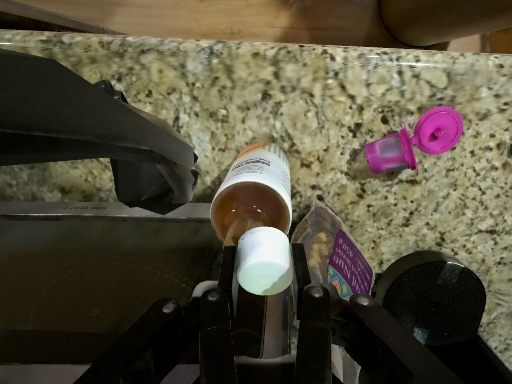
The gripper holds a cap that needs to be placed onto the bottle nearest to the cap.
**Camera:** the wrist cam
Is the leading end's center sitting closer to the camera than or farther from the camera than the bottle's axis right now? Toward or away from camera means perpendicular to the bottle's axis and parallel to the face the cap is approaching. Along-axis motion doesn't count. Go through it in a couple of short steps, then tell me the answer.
Leading end at (263, 245), bottle at (242, 251)
Gap along the axis ≈ 9.0 mm
Pushed straight on, it lands at (264, 238)
Its miss has a component of 16.1 px closer to the camera
Scale that way ≈ 1.45 px/mm
Offset = 16.1 / 1.45 = 11.1 mm
So: Closer
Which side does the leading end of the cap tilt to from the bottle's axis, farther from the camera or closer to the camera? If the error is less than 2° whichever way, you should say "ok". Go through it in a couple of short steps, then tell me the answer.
Leading end at (263, 245)
20 mm back along its center line: (263, 272)
If it were straight, that would be at (261, 263)
The difference has a component of 9.7 px farther from the camera
At about 1.63 px/mm, that's 9.7 / 1.63 = 6.0 mm
Its tail end leans asin(6.0 / 20) = 17° that way, so its leading end points closer to the camera
So: Closer
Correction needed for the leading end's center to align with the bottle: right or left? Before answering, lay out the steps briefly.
Leading end at (263, 245), bottle at (242, 251)
Gap along the axis ≈ 9.0 mm
Pushed straight on, it lands at (264, 238)
Its miss has a component of 18.9 px right
Scale that way ≈ 1.62 px/mm
Offset = 18.9 / 1.62 = 11.7 mm
So: Left
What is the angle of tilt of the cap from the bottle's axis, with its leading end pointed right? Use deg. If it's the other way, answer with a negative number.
-6
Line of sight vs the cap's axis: 46°
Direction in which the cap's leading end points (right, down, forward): [0.01, -0.60, 0.80]
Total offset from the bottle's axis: 16.1 mm
